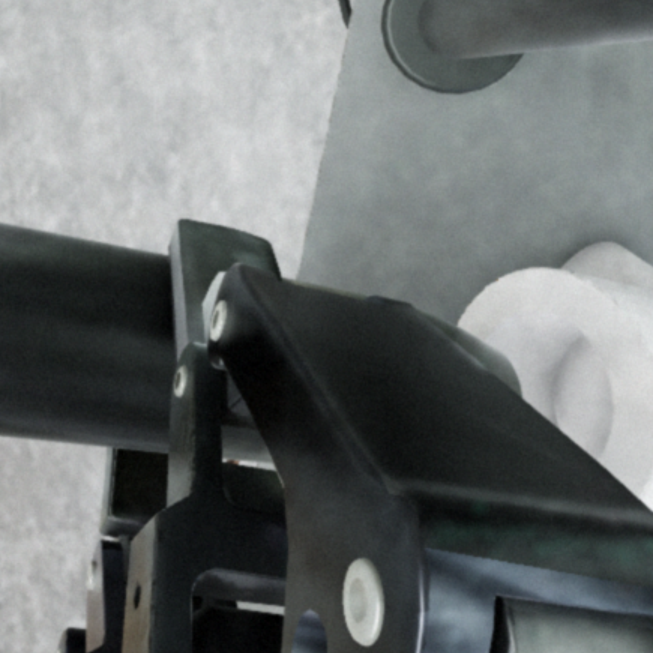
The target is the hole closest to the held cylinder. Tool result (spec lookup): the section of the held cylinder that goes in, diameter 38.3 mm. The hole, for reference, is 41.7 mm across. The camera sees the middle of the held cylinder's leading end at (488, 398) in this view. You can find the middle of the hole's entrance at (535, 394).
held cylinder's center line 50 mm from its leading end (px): (306, 372)
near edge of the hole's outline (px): (613, 402)
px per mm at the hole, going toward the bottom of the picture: 4.1
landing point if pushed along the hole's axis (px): (537, 403)

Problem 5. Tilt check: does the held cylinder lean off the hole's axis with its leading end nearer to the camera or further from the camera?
nearer

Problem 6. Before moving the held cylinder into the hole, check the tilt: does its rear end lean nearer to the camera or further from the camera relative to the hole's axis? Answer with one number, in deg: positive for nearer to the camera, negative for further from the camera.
-6.7

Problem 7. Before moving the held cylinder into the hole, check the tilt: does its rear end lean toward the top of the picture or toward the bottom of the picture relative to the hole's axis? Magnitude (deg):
up, 1.6°
